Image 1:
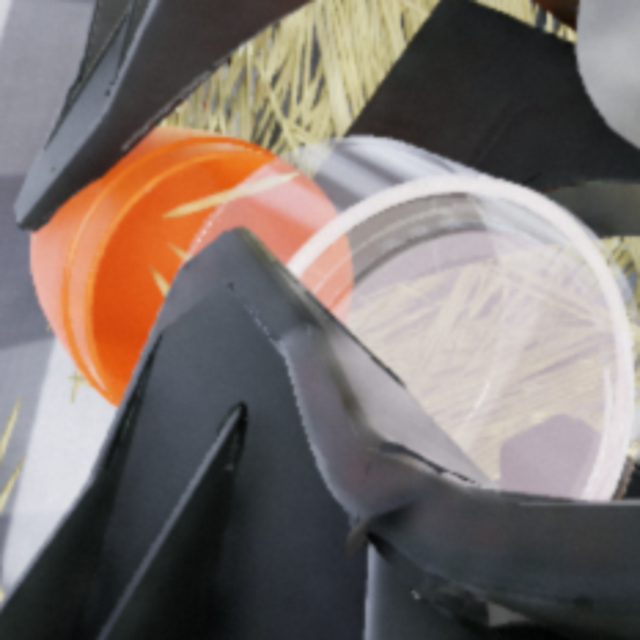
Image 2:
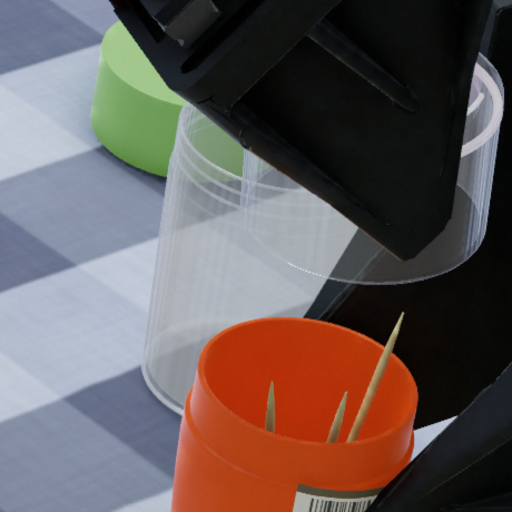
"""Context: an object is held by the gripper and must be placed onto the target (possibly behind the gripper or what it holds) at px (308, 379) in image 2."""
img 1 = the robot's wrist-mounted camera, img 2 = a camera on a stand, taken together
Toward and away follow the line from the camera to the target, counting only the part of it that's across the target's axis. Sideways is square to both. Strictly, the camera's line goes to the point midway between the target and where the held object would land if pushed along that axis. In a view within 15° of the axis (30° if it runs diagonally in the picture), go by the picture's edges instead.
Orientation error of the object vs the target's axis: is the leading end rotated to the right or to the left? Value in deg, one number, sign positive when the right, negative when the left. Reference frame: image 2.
4.4
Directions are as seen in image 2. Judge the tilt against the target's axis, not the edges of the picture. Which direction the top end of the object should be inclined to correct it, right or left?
It should be inclined to the right.
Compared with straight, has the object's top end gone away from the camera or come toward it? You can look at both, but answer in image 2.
Toward
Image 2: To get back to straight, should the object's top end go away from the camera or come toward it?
Away
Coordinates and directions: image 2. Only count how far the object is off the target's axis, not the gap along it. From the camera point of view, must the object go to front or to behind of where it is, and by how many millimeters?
To front, 2.8 mm
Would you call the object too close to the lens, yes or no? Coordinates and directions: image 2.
No
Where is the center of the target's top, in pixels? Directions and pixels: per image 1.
(226, 294)
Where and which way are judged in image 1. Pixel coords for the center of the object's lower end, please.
(345, 322)
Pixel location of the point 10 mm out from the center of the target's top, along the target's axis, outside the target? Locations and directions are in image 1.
(249, 309)
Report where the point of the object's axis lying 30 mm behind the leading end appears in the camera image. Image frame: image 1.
(454, 413)
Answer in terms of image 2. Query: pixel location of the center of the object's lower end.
(363, 216)
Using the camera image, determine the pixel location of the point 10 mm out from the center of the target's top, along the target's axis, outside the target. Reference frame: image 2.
(316, 338)
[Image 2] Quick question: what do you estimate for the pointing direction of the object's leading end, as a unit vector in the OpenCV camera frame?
[-0.05, 0.83, 0.56]
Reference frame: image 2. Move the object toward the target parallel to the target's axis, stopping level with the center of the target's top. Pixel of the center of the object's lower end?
(331, 376)
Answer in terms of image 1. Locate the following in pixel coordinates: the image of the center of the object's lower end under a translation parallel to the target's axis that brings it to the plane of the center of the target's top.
(241, 263)
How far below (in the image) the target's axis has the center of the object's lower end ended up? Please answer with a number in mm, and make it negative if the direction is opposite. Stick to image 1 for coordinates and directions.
-5.1
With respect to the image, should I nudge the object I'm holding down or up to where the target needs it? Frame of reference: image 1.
down
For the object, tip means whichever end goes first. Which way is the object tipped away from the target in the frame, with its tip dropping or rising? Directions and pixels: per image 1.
rising
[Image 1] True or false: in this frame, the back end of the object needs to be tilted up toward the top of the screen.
True
